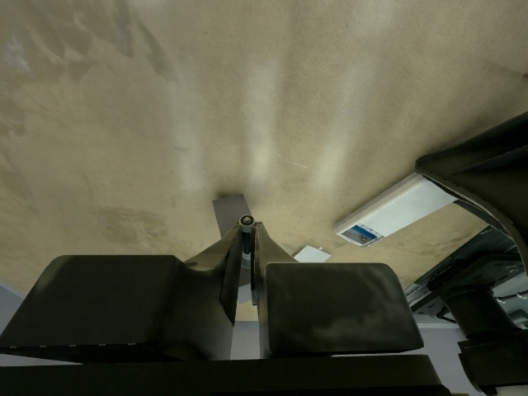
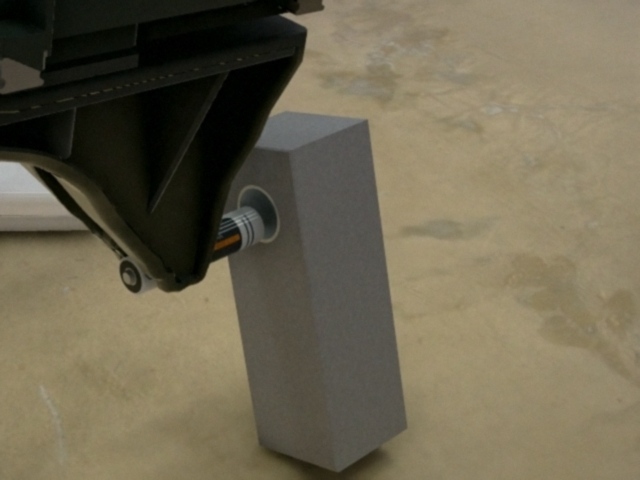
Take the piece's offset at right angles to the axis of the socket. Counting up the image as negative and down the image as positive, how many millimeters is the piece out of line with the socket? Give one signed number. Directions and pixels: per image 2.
+2 mm
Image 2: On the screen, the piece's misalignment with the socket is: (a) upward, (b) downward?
(b) downward
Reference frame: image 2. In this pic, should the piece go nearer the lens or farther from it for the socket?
Nearer
